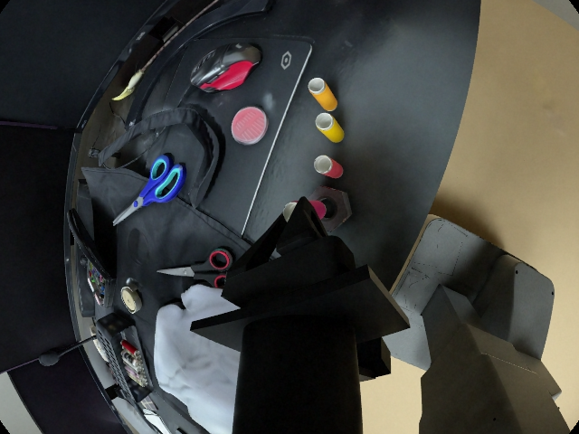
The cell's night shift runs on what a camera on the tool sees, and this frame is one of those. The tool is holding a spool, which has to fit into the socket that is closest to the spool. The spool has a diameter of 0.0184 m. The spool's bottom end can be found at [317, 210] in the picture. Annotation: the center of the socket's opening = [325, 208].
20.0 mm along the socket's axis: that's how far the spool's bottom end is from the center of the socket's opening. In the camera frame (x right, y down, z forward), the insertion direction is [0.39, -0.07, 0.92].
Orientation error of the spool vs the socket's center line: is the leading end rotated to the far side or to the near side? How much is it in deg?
Unclear from this view: probably between 8° to the near side and 42° to the far side. I'd look again from closer, or from another side.
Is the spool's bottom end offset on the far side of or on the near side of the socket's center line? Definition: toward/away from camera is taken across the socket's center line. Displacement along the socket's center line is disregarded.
Far side
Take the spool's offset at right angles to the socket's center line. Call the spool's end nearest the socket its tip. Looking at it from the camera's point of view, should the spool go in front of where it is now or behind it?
front
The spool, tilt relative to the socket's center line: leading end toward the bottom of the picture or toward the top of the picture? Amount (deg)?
Can't tell exactly from this view: probably between 12° up and 38° down. I'd look again from closer, or from another side.
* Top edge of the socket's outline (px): [323, 198]
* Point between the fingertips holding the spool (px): [298, 208]
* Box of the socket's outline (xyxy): [315, 198, 335, 219]
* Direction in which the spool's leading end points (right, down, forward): [0.42, -0.07, 0.90]
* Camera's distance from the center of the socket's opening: 24.9 cm
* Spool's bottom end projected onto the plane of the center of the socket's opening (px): [323, 209]
